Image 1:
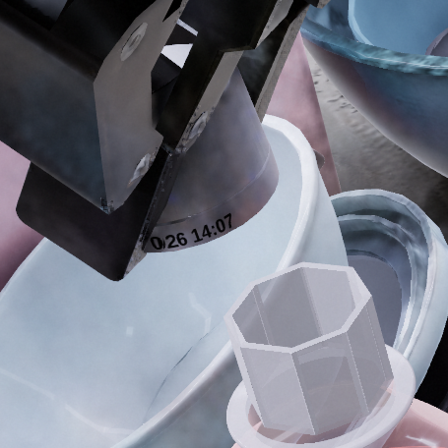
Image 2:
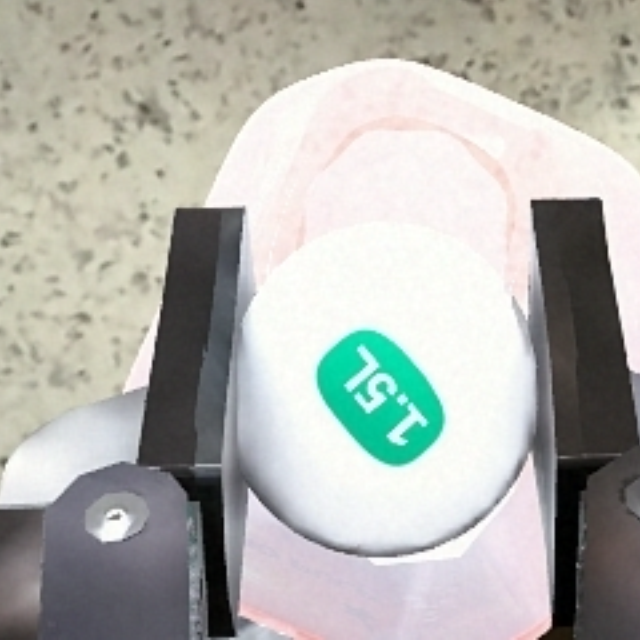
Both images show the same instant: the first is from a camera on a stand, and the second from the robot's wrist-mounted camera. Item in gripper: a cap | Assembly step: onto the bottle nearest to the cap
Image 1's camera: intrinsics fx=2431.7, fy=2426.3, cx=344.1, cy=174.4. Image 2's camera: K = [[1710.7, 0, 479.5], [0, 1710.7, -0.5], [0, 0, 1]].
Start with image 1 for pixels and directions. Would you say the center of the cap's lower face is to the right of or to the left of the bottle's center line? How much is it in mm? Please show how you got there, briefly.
Leading end at (188, 198), bottle at (296, 306)
Gap along the axis ≈ 22.1 mm
Pushed straight on, it lands at (220, 302)
Its miss has a component of 71.7 px to the left
Scale that way ≈ 5.88 px/mm
Offset = 71.7 / 5.88 = 12.2 mm
Answer: 12.2 mm left

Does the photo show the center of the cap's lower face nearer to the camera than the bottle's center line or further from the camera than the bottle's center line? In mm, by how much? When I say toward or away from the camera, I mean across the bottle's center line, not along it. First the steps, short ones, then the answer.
Image 1: leading end at (188, 198), bottle at (296, 306)
Image 2: leading end at (386, 370), bottle at (410, 458)
Let g be the gap along the axis, d the offset away from image 1's camera, and s the offset to the right in image 1
s ≈ -12.2 mm
In image 1 it looks 22.2 mm out along the axis: 0.82 g + 0.57 d + 0.01 s = 22.2
In image 2 it looks -9.0 mm out along the axis: 0.21 g - 0.64 d + 0.74 s = -9.0
Solving: g = 22.2 mm, d = 7.2 mm
Answer: 7.2 mm further

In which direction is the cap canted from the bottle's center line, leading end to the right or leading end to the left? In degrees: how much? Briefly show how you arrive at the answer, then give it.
Leading end at (188, 198)
10 mm back along its center line: (171, 149)
If it were straight, that would be at (173, 149)
The difference has a component of 2.0 px to the left
At about 6.1 px/mm, that's 2.0 / 6.1 = 0.3 mm
Its tail end leans asin(0.3 / 10) = 2° that way, so its leading end points to the right
Answer: 2° right

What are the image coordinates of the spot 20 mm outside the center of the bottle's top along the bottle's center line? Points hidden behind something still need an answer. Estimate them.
(269, 210)

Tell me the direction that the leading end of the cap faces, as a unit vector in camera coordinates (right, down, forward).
[0.25, 0.82, 0.52]

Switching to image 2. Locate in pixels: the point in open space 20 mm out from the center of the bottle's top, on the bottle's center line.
(410, 500)

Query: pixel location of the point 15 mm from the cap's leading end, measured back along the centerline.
(383, 391)

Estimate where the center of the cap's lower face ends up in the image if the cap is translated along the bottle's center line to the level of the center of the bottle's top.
(388, 339)

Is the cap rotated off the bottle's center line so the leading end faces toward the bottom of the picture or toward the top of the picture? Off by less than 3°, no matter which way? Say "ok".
ok

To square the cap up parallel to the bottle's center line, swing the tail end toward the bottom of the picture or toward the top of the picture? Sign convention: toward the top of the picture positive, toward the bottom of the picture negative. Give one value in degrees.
-2
